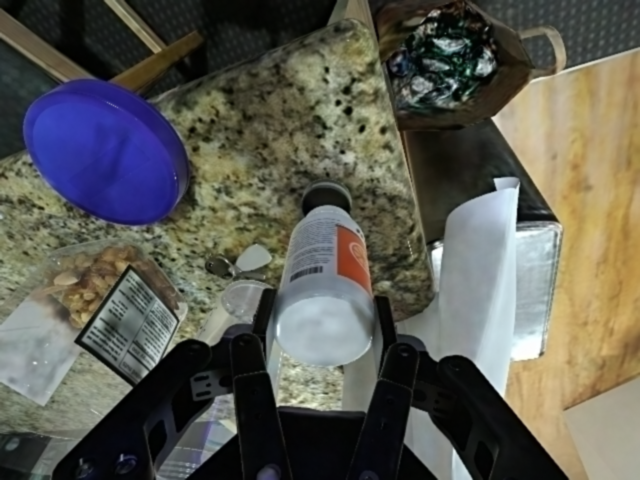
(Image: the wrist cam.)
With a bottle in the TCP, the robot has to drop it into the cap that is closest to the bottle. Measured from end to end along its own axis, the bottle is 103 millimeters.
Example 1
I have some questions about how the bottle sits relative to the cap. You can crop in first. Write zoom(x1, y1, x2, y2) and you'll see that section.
zoom(140, 140, 470, 470)
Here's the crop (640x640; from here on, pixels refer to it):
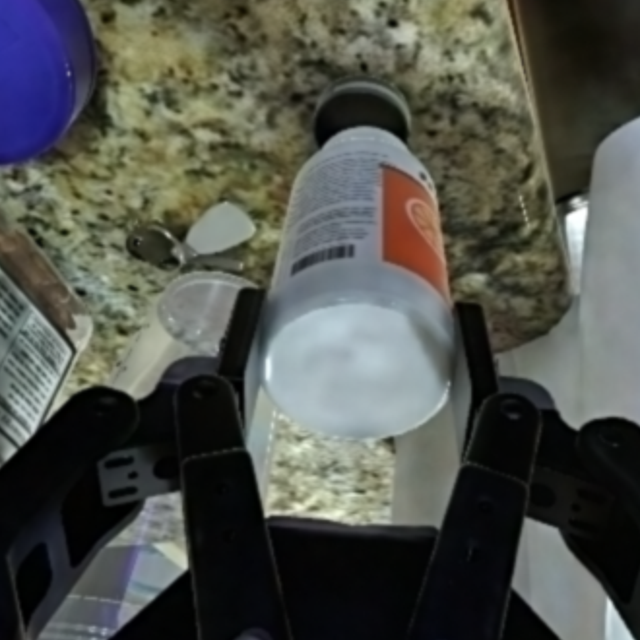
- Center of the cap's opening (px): (360, 133)
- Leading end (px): (364, 171)
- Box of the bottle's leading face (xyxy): [315, 126, 414, 212]
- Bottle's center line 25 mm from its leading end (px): (363, 206)
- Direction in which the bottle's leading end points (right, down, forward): [0.04, -0.51, 0.86]
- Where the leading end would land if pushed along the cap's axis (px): (370, 126)
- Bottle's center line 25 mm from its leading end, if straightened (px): (359, 216)

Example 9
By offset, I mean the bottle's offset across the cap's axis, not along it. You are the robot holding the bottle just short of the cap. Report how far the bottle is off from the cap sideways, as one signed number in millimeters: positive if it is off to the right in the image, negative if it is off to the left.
+4 mm

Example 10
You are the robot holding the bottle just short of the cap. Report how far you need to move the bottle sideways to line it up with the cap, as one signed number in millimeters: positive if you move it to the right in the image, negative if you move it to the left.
-4 mm

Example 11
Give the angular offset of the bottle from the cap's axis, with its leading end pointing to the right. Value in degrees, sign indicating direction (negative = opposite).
-2

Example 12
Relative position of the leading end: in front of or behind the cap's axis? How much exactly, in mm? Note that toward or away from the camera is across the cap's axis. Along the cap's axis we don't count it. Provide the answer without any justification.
4 mm in front

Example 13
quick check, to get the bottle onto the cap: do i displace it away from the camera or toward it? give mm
away from the camera, 4 mm

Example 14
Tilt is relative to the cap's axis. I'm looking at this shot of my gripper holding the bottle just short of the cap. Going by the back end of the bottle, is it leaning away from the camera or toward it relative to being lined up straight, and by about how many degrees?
Toward the camera, 10°

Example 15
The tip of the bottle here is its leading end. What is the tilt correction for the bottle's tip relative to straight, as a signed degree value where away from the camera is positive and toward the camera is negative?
-10°
